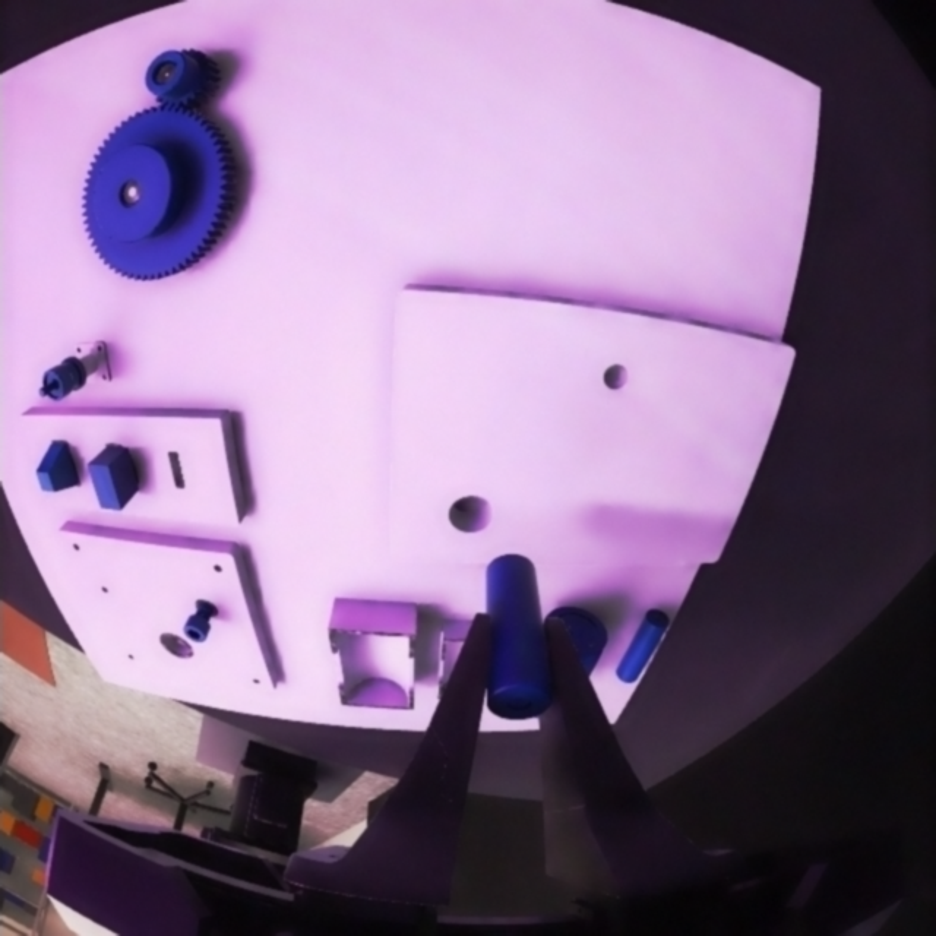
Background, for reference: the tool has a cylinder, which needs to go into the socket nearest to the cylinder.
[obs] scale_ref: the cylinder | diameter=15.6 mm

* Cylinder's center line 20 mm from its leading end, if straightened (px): [519, 619]
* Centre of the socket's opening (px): [471, 514]

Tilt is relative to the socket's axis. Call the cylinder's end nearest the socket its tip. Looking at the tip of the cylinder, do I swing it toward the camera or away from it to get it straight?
Toward

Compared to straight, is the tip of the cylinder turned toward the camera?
No
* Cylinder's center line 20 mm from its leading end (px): [514, 618]
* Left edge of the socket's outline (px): [449, 517]
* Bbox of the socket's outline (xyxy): [449, 496, 493, 532]
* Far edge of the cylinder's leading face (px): [512, 590]
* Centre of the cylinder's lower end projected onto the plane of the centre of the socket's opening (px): [498, 505]

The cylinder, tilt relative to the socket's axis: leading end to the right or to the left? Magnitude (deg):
3.9 deg right

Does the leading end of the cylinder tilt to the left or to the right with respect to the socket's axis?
Right
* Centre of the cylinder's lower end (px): [510, 572]
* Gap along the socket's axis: 37.4 mm
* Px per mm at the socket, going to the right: 2.6
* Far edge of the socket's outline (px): [474, 532]

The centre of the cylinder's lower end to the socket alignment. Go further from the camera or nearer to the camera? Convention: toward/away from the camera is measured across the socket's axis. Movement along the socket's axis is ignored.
Further

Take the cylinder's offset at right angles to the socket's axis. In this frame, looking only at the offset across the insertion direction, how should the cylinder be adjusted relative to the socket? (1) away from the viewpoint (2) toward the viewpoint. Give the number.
1
